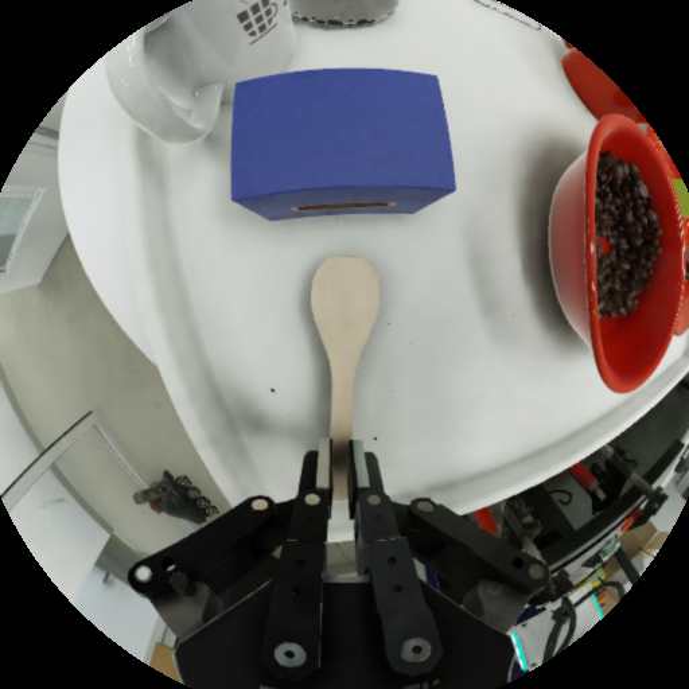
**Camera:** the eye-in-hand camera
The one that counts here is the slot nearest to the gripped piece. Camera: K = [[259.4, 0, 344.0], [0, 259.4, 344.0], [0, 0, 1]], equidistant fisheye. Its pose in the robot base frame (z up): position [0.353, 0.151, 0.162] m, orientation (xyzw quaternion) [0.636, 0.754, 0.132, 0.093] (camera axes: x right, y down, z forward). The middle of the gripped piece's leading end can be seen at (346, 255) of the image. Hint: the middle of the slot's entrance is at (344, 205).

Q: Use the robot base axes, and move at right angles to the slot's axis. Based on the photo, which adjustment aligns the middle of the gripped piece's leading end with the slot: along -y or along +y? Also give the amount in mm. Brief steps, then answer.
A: Move right ≈ 0.0 mm, along [-0.23, 0.97, 0.04]
Move to the far side ≈ -11.7 mm, along [-0.01, 0.04, -1.00]
y: 0.0 × 0.97 + -11.7 × 0.04 = -0.5 mm
Answer: -y, 0.5 mm

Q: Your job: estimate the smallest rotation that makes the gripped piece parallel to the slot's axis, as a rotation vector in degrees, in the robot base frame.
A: [-2, 8, 5]

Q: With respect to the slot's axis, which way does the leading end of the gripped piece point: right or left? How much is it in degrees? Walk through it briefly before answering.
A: Leading end at (346, 255)
50 mm back along its center line: (343, 368)
If it were straight, that would be at (352, 363)
The difference has a component of 9.1 px left
At about 2.16 px/mm, that's 9.1 / 2.16 = 4.2 mm
Its tail end leans asin(4.2 / 50) = 5° that way, so its leading end points right
Answer: right, 5°

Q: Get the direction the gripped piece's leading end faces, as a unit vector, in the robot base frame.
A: [-0.98, -0.14, -0.14]

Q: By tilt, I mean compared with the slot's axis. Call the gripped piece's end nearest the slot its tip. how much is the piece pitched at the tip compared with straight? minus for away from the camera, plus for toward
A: -8°

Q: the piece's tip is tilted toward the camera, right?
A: no

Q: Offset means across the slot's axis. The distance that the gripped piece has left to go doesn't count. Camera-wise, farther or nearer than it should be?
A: Farther

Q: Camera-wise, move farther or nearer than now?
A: Nearer

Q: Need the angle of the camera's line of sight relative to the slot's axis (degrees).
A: 78°

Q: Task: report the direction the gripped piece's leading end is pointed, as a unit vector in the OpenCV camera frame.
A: [0.03, -0.98, -0.18]

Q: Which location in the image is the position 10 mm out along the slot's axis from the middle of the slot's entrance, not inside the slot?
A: (345, 230)

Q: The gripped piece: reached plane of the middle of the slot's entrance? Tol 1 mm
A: no

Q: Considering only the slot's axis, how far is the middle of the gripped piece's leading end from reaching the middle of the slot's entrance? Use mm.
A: 19.7 mm

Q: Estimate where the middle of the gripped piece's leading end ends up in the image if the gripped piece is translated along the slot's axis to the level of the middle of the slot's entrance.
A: (344, 211)

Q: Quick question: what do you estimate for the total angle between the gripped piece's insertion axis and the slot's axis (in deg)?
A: 9°
